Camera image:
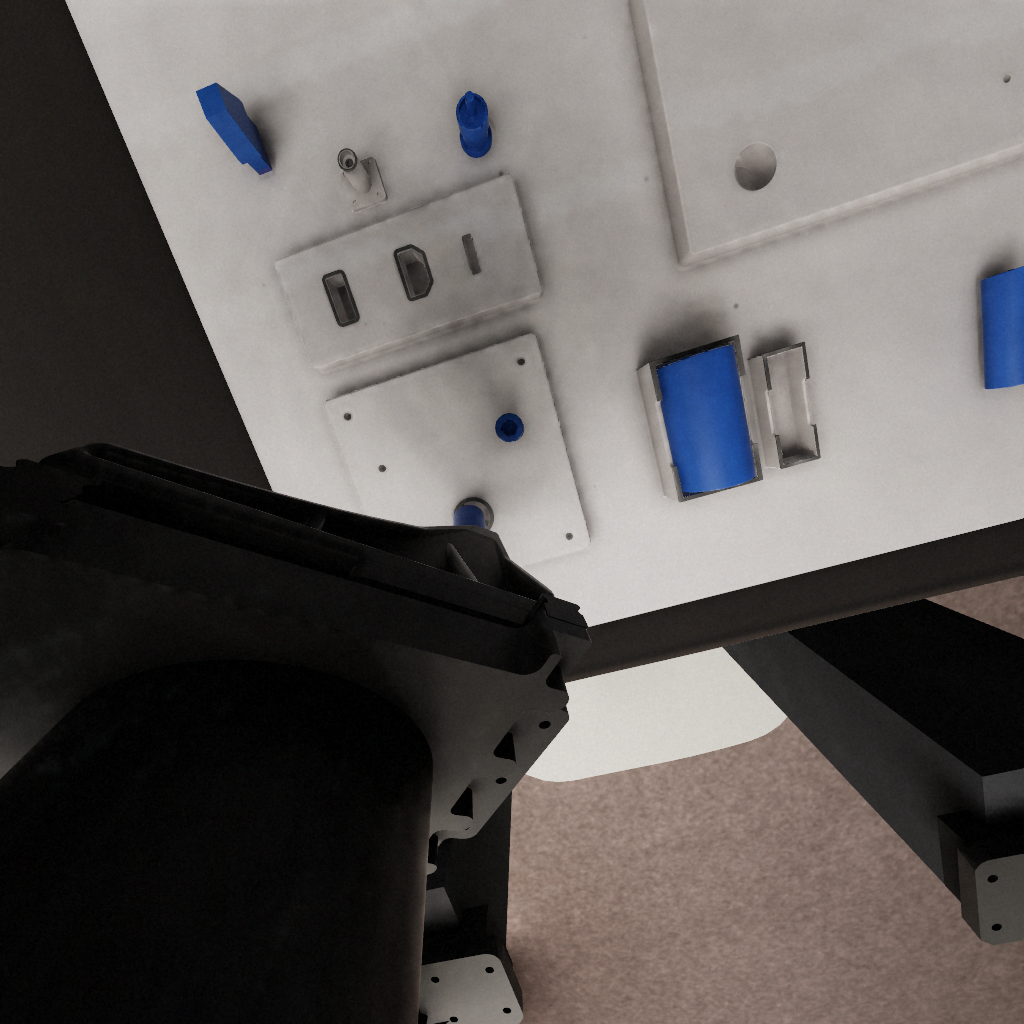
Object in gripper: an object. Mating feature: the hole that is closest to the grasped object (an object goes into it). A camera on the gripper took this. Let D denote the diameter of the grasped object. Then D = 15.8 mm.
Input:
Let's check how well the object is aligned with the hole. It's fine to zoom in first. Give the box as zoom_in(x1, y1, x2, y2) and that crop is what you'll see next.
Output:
zoom_in(420, 460, 520, 560)
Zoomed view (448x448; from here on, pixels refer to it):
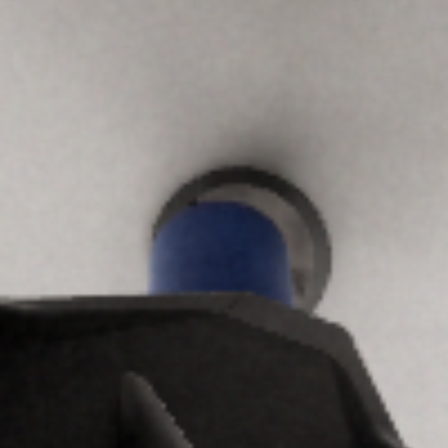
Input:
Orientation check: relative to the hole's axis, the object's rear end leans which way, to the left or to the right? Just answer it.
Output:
Right
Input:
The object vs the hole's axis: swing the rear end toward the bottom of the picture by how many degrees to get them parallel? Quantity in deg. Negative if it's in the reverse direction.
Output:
-15
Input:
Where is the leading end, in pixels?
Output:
(220, 261)
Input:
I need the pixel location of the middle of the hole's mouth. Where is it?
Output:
(240, 257)
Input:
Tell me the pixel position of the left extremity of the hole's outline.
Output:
(167, 256)
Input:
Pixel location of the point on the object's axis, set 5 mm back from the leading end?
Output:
(220, 281)
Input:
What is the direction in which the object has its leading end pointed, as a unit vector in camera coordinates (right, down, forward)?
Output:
[-0.12, -0.44, 0.89]
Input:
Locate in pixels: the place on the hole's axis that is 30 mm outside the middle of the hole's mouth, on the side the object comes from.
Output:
(198, 321)
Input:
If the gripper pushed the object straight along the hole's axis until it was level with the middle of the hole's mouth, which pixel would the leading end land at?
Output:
(226, 252)
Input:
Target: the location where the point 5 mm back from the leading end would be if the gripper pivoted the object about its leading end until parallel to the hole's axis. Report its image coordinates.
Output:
(213, 271)
